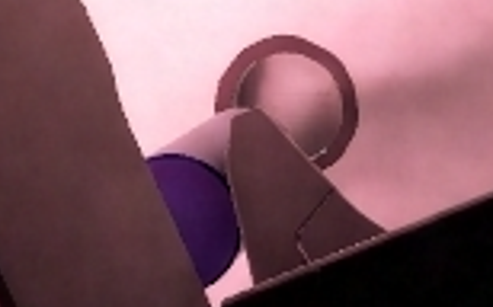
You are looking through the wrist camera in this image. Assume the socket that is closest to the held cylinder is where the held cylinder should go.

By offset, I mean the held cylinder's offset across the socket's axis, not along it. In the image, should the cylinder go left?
No
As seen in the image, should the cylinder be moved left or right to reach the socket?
Right
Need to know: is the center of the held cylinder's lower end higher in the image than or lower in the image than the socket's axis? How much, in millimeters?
6.0 mm lower
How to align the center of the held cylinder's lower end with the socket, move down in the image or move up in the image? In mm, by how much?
6.0 mm up
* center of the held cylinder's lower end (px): [243, 164]
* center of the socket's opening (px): [286, 109]
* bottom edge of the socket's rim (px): [286, 166]
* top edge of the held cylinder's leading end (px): [243, 107]
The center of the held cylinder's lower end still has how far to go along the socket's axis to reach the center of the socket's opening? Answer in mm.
Unclear when looking along the axis: probably 11 to 37 mm. A side view would settle it.
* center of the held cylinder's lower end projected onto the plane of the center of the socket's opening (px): [260, 149]
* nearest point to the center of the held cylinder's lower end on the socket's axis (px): [271, 121]
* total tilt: 1°
